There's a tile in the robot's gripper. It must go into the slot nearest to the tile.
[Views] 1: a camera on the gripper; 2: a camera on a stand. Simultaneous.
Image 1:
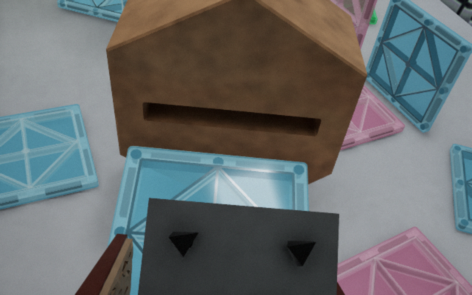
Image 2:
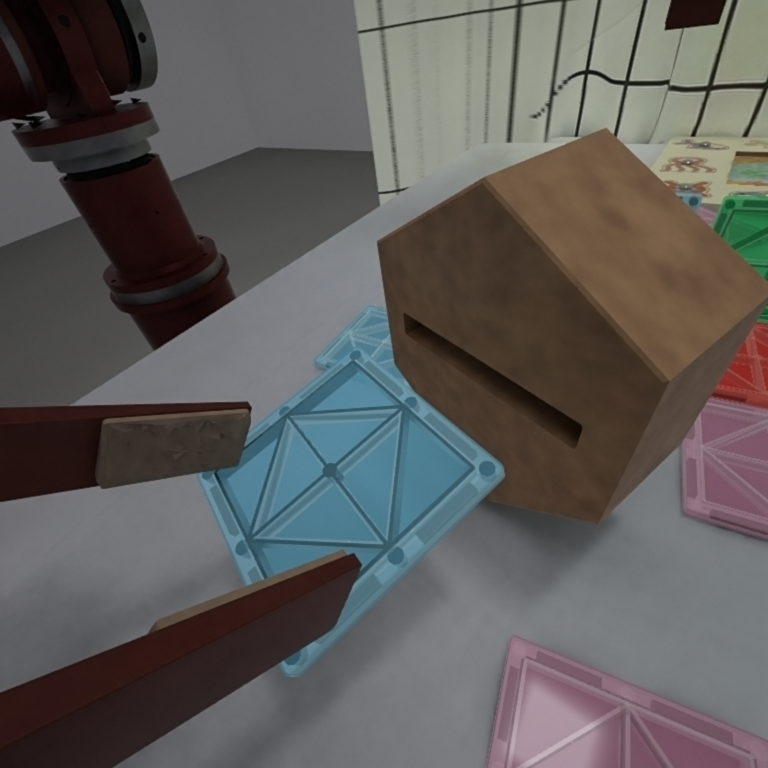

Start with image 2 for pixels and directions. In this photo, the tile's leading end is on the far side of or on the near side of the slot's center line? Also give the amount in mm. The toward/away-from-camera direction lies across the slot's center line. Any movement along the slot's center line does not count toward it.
Far side, 4.9 mm

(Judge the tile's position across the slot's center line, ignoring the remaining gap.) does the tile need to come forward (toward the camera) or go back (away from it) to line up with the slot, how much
forward, 4.9 mm

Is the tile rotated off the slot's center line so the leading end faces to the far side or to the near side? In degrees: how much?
Near side, 10 degrees

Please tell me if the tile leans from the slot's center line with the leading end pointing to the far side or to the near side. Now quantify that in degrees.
Near side, 10 degrees

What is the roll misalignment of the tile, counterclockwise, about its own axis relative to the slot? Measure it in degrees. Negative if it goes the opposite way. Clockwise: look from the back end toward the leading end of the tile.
-1

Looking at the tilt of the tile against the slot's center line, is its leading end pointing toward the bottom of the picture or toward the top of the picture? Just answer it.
Up

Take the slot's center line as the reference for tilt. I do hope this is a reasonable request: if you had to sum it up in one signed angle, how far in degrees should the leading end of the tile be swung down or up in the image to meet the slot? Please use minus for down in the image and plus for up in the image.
-8°

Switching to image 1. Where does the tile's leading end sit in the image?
[218, 157]

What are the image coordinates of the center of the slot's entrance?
[231, 119]

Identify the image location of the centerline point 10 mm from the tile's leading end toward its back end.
[216, 178]

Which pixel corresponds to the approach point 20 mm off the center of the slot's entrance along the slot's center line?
[229, 151]

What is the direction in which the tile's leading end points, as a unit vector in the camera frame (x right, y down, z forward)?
[0.06, -0.85, 0.53]

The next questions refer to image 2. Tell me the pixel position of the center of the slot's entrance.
[475, 369]

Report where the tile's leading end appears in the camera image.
[419, 399]

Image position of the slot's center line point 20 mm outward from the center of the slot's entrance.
[430, 398]

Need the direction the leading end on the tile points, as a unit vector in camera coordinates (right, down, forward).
[0.75, -0.63, 0.19]

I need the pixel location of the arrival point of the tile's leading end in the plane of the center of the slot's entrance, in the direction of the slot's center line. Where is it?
[466, 370]

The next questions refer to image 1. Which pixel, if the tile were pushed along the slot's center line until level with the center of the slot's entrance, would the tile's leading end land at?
[221, 123]
